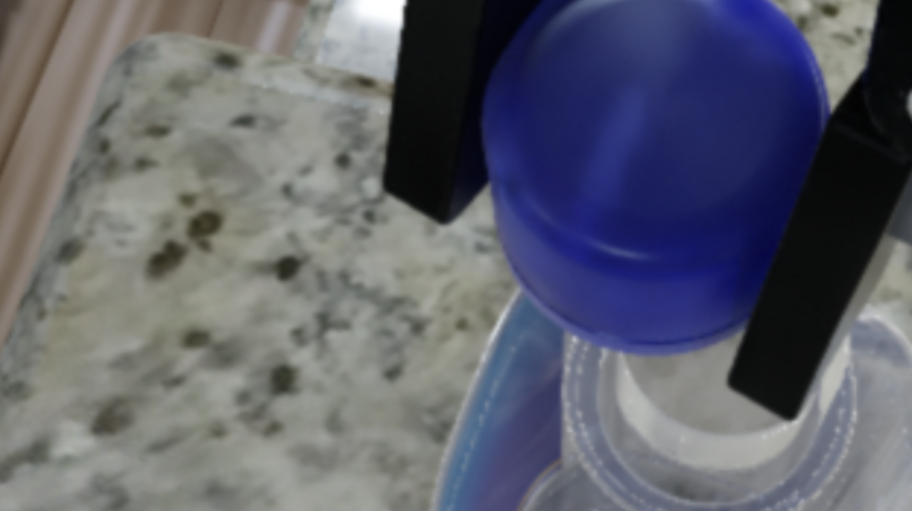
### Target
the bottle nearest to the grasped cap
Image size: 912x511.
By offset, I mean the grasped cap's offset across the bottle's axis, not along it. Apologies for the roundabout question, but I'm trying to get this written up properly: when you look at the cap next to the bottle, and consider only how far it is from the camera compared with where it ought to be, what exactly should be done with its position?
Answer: Move it closer to the camera

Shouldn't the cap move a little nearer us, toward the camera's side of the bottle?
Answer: Yes

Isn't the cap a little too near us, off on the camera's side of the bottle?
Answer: No

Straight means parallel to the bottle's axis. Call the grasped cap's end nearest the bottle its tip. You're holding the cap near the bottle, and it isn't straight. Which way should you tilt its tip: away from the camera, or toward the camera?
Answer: toward

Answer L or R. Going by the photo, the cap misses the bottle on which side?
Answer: L

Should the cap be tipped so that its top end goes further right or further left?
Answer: right

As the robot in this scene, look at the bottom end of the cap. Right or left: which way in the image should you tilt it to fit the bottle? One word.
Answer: left

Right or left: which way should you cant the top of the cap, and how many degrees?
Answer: Right, 2 degrees
